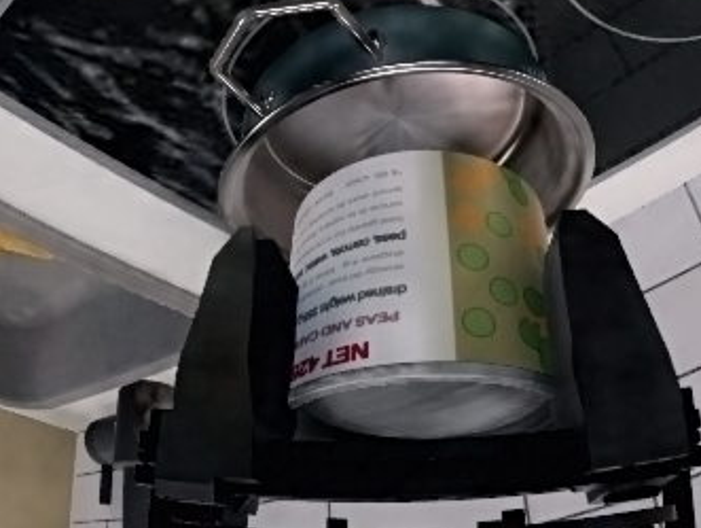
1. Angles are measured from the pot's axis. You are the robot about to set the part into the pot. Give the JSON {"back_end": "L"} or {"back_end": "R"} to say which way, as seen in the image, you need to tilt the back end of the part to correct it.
{"back_end": "R"}
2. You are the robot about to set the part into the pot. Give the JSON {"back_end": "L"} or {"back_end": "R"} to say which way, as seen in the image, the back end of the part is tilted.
{"back_end": "L"}
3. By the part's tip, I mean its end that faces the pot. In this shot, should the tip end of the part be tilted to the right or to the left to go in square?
It should be tilted to the left.
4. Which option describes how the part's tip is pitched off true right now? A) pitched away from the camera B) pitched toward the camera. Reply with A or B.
A
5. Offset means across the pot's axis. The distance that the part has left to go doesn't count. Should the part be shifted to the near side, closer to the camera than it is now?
Yes
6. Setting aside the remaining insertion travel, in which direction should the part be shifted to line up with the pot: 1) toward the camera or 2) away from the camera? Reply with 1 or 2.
1
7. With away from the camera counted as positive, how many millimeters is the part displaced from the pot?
5.0 mm
